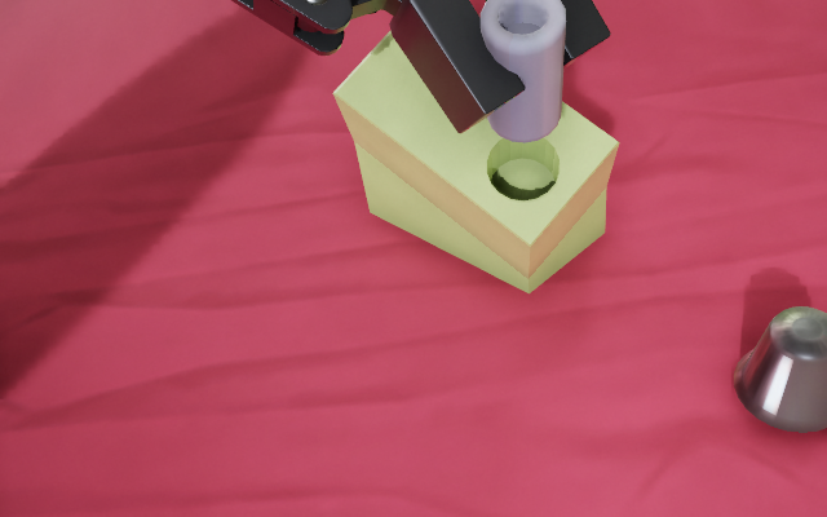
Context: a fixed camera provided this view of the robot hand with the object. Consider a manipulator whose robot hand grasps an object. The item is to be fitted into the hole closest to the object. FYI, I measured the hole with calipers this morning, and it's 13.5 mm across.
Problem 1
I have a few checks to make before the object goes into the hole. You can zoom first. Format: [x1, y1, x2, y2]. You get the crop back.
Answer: [420, 0, 700, 280]
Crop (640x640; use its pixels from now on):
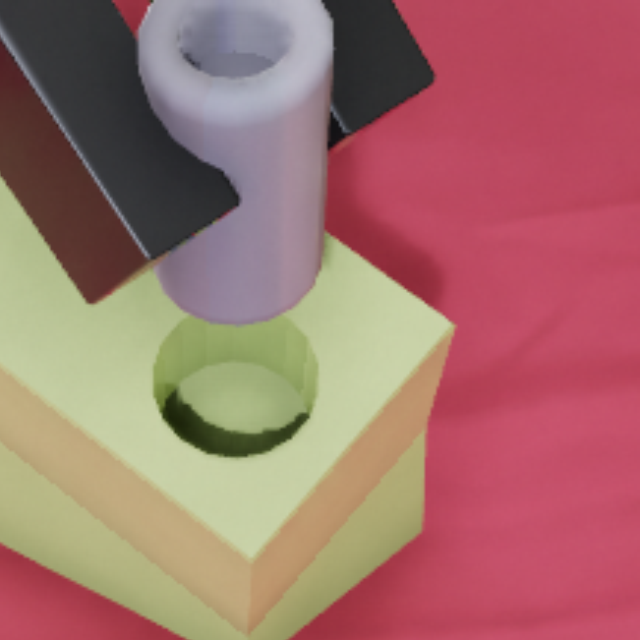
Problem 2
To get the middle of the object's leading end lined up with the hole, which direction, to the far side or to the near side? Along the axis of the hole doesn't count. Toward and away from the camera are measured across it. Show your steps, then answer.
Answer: Leading end at [237, 260], hole at [235, 378]
Gap along the axis ≈ 16.5 mm
Pushed straight in, it lands at [235, 344]
Its miss has a component of 34.7 px to the far side
Scale that way ≈ 11.59 px/mm
Offset = 34.7 / 11.59 = 3.0 mm
Final answer: Near side
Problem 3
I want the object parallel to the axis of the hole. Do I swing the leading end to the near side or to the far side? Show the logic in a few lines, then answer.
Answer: If it were straight, the object would be seen about 24° from end-on
It's seen about 35° from end-on
Its rear end leans 35 - 24 = 11° to the far side, so its leading end points to the near side
Final answer: Far side
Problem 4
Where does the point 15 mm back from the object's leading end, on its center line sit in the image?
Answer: [235, 131]
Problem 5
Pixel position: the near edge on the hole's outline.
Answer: [233, 458]
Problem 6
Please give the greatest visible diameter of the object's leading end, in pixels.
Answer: 169
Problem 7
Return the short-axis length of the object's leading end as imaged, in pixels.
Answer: 138
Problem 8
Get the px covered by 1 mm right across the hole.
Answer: 12.5
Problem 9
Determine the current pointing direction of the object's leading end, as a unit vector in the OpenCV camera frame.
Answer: [0.12, 0.43, 0.89]
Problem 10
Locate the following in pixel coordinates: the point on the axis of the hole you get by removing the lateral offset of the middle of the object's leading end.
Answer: [237, 298]
